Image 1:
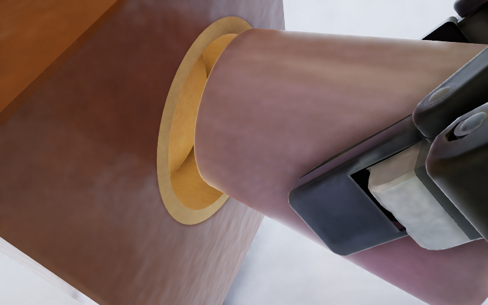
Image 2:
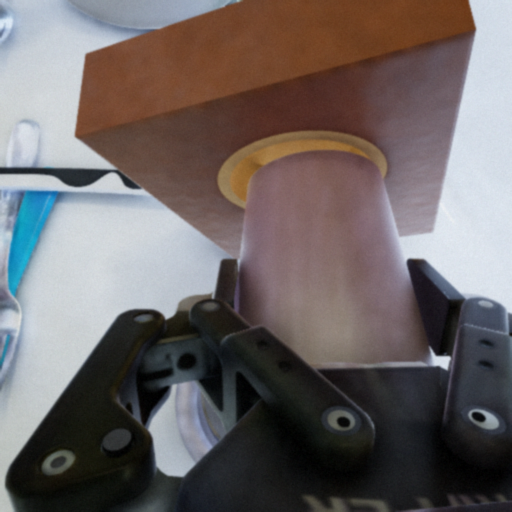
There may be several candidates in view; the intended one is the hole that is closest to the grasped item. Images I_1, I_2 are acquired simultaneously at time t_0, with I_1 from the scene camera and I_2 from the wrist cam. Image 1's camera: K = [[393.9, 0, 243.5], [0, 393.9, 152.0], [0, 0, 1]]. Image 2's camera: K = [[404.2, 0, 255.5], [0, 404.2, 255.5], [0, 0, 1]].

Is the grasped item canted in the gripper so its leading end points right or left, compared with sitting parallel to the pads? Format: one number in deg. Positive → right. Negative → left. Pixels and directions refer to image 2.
-1.3

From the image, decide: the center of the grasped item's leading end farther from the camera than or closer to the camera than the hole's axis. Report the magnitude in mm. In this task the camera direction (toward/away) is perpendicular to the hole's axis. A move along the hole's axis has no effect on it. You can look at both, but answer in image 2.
Closer, 4.1 mm

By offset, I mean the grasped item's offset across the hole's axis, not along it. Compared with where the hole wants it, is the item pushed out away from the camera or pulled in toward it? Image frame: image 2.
Pulled in

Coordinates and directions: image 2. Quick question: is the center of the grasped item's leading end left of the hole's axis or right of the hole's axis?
Right

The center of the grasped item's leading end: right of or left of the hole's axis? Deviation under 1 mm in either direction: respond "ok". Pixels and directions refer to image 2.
Right

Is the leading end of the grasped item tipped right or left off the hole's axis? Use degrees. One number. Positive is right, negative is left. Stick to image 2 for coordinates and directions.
+0.6

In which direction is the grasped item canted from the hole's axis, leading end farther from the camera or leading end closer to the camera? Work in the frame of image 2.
Closer

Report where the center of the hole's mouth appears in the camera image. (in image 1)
[221, 125]

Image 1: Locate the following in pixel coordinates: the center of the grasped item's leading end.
[234, 109]

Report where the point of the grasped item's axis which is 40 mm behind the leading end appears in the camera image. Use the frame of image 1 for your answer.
[343, 142]

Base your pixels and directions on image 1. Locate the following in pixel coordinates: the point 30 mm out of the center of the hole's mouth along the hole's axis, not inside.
[300, 146]

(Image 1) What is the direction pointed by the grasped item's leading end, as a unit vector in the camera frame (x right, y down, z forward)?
[-0.89, -0.30, 0.34]

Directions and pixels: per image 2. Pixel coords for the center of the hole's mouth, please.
[300, 181]

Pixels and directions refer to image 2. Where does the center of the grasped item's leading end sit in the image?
[312, 181]

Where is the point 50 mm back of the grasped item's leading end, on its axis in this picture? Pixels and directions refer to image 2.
[321, 295]

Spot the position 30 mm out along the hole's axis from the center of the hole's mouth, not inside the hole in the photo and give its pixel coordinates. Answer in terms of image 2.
[305, 244]

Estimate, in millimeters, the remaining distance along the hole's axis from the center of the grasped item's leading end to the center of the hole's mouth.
2.8 mm

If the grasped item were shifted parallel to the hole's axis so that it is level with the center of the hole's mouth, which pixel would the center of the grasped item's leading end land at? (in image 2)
[312, 175]

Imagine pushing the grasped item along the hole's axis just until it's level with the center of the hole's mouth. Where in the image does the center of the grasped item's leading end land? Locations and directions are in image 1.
[227, 107]

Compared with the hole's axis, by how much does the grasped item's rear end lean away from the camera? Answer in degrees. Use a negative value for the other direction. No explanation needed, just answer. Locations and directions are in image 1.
+1.4
